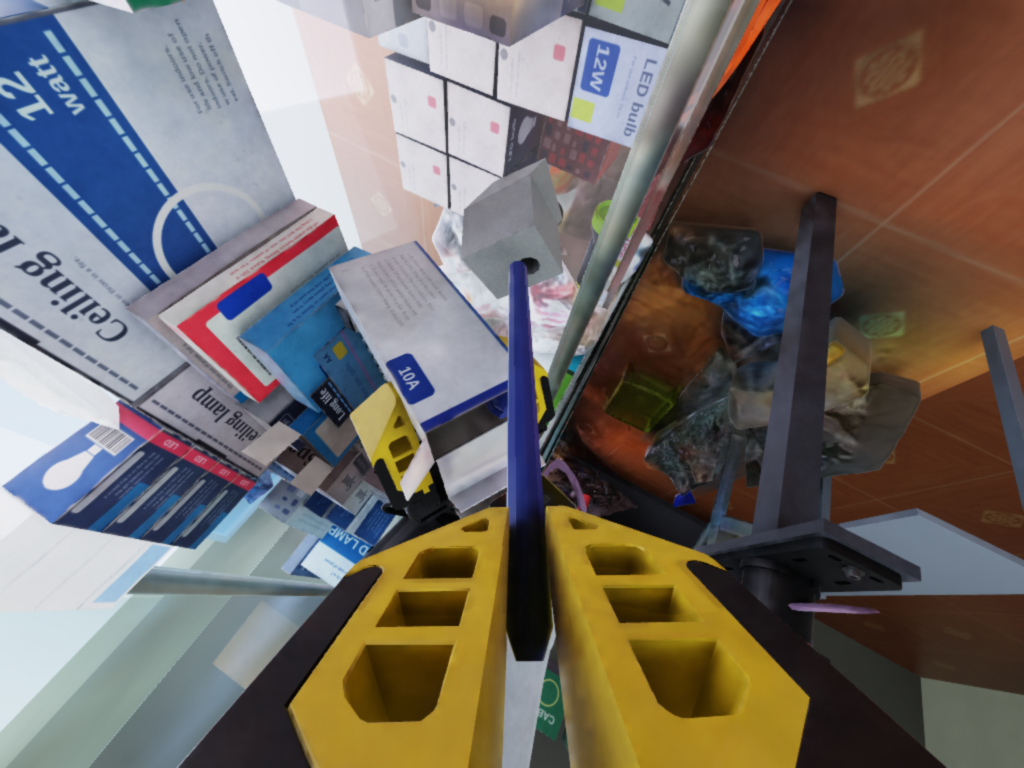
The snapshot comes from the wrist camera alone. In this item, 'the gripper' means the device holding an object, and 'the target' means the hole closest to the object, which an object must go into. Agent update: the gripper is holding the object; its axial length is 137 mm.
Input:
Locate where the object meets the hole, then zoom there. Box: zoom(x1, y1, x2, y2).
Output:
zoom(430, 180, 590, 340)
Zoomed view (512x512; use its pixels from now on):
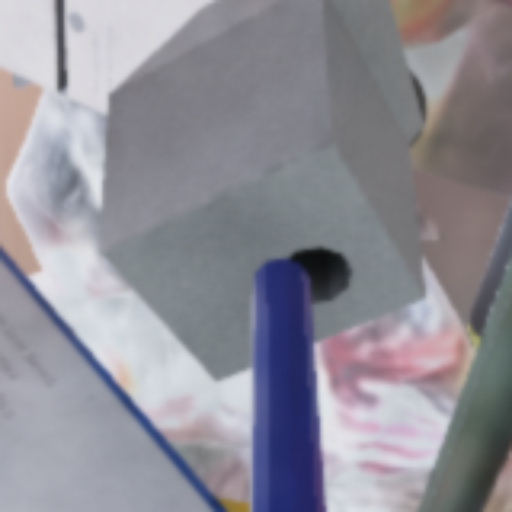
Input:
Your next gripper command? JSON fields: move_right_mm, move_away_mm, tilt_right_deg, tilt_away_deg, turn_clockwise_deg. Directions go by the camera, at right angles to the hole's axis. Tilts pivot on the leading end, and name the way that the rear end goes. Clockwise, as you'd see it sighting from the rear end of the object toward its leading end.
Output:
{"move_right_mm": 4.8, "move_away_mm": 10.4, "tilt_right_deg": 0, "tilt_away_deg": 9, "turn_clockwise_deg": 0}
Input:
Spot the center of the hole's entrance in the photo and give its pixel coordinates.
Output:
(314, 276)
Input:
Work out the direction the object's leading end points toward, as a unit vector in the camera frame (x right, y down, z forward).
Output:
[-0.01, -0.80, 0.60]
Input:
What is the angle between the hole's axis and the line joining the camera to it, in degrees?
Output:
44 degrees
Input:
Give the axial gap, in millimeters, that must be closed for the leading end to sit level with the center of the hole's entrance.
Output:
11 mm
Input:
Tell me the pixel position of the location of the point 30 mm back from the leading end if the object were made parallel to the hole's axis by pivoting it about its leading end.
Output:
(286, 459)
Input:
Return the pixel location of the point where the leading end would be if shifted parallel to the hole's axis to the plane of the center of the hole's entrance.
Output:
(279, 223)
